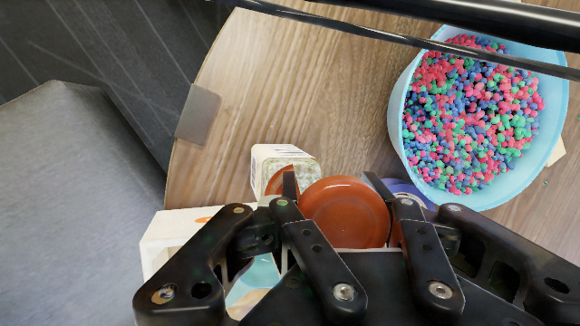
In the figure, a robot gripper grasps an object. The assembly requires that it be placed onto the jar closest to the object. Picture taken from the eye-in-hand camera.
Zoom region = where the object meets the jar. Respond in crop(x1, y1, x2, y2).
crop(220, 120, 410, 310)
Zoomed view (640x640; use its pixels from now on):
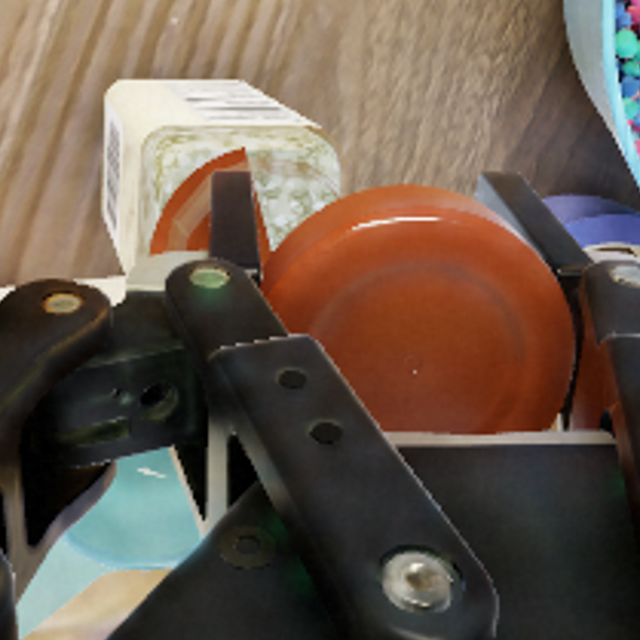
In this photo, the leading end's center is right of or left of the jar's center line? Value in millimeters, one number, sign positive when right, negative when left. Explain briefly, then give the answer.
Leading end at (396, 329), jar at (276, 271)
Gap along the axis ≈ 36.3 mm
Pushed straight on, it lands at (316, 252)
Its miss has a component of 39.8 px right
Scale that way ≈ 5.27 px/mm
Offset = 39.8 / 5.27 = 7.6 mm
Final answer: 7.6
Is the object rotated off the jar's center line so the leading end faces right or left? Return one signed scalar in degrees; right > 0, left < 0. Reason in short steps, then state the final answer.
Leading end at (396, 329)
10 mm back along its center line: (410, 360)
If it were straight, that would be at (425, 357)
The difference has a component of 14.3 px left
At about 6.8 px/mm, that's 14.3 / 6.8 = 2.1 mm
Its tail end leans asin(2.1 / 10) = 12° that way, so its leading end points right
Final answer: 12
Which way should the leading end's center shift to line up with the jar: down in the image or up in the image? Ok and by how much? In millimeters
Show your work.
Leading end at (396, 329), jar at (276, 271)
Gap along the axis ≈ 36.3 mm
Pushed straight on, it lands at (316, 252)
Its miss has a component of 16.2 px up in the image
Scale that way ≈ 5.23 px/mm
Offset = 16.2 / 5.23 = 3.1 mm
Final answer: down, 3.1 mm
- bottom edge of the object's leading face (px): (390, 465)
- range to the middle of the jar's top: 17.6 cm
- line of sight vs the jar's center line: 26°
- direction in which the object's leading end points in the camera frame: [-0.04, -0.24, 0.97]
